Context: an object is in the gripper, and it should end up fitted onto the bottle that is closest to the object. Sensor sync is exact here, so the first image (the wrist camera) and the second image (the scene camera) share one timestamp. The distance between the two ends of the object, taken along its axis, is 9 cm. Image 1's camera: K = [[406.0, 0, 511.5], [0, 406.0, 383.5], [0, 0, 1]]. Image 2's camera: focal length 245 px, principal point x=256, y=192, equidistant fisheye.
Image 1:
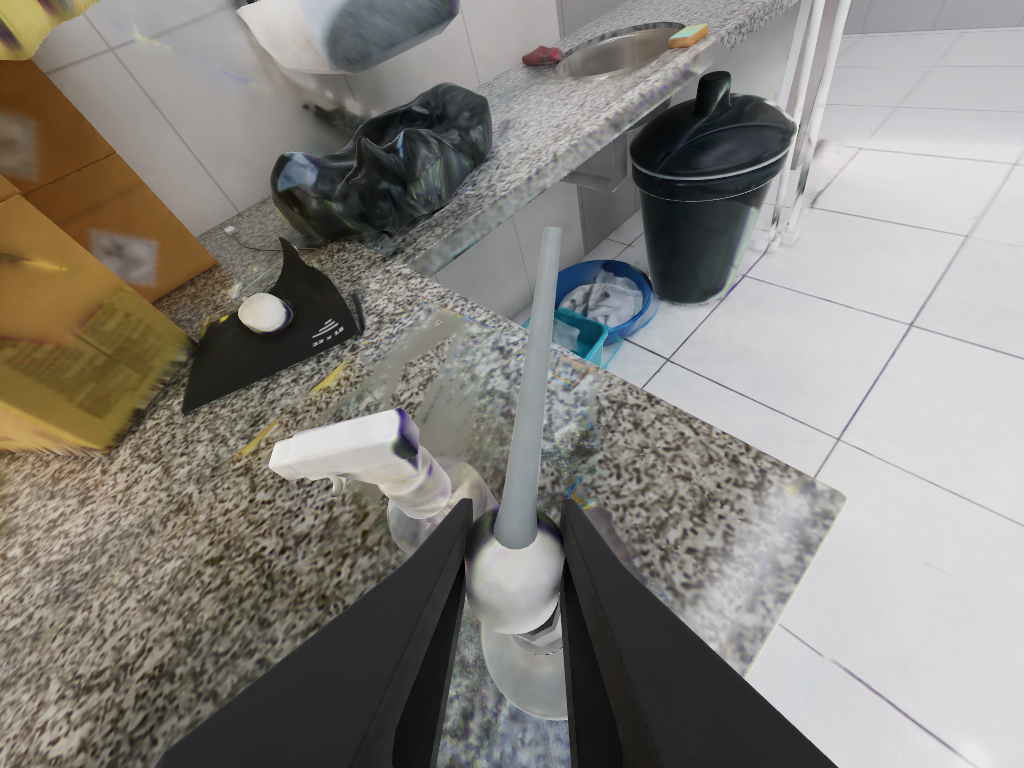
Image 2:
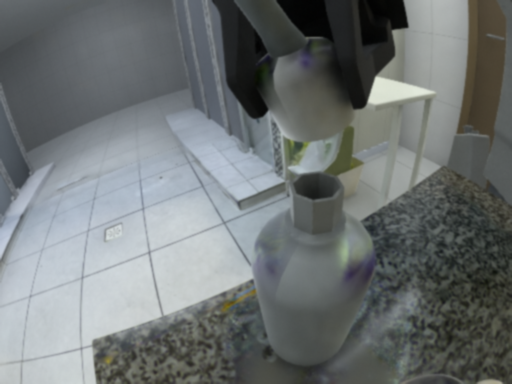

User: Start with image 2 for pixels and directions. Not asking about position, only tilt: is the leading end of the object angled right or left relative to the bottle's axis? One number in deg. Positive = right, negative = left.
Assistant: 16.1
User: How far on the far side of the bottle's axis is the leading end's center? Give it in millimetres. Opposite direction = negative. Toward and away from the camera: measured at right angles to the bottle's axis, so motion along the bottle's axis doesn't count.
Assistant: 0.3
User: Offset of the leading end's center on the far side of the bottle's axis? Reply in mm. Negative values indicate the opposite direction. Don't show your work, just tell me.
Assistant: 0.3
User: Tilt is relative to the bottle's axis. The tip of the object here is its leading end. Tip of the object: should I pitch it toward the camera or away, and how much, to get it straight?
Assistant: Toward, 17.5°
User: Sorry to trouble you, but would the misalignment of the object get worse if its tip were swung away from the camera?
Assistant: Yes
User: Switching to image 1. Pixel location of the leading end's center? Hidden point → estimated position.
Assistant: x=512, y=585
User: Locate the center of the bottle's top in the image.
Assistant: x=531, y=604
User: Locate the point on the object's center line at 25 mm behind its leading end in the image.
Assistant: x=515, y=525
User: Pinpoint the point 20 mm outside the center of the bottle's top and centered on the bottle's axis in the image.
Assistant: x=518, y=589
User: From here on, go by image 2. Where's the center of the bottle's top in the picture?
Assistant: x=316, y=185
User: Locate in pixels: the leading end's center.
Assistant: x=317, y=114
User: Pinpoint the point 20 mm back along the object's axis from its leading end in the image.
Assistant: x=293, y=56
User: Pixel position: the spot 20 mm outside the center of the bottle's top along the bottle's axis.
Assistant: x=316, y=132
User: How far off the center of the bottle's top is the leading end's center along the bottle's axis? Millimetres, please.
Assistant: 26.0 mm
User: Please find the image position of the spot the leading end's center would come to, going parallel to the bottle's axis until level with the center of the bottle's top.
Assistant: x=317, y=184
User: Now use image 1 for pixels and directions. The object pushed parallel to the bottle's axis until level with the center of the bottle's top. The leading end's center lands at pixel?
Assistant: x=531, y=605
